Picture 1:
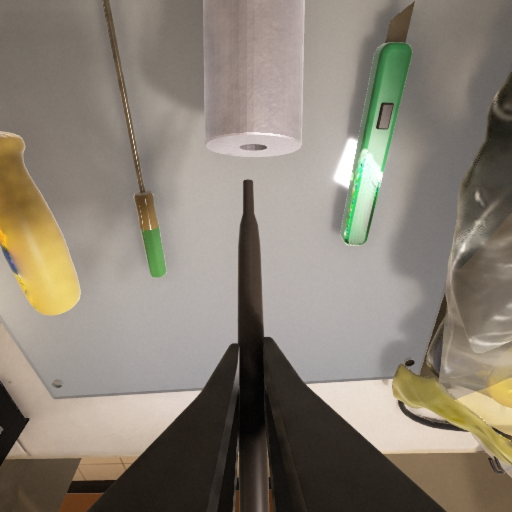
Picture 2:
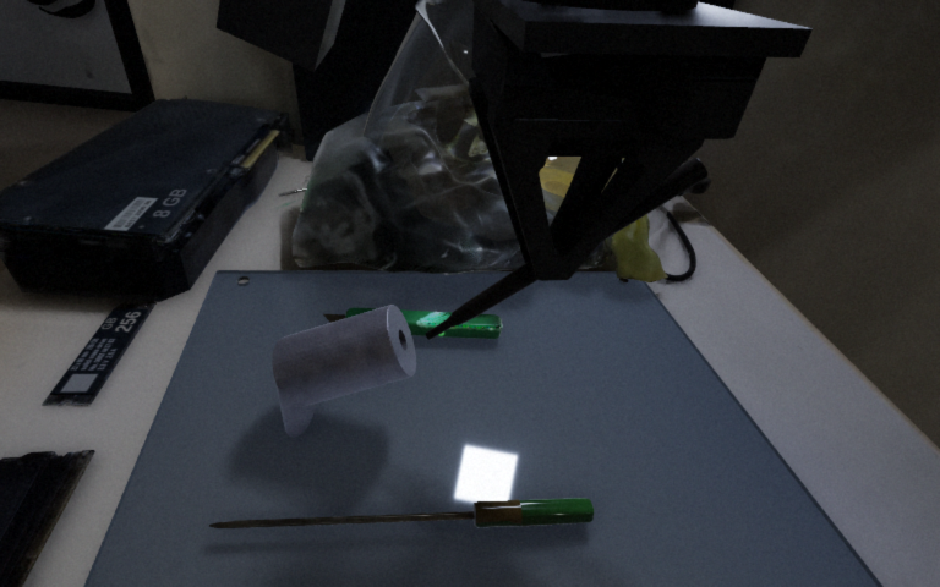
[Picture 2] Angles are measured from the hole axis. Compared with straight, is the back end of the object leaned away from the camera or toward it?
Toward the camera

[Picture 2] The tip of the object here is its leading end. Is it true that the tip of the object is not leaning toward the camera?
Yes

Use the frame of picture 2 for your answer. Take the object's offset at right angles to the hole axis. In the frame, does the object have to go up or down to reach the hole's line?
It has to go up in the frame.

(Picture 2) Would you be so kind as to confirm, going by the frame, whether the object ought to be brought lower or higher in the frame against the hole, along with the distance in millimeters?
Higher, 2 mm

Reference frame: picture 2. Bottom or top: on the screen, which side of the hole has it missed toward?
bottom

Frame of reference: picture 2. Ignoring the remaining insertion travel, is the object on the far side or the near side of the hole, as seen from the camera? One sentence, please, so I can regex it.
It is on the near side.

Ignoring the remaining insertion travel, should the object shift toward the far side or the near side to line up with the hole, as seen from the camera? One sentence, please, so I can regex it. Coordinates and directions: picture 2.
It should shift toward the far side.

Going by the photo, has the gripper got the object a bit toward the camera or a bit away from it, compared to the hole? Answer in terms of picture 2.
A bit toward the camera, 1 mm.

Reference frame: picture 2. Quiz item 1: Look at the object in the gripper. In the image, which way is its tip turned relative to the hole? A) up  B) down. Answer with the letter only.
B

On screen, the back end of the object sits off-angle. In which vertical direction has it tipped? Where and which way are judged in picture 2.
Up
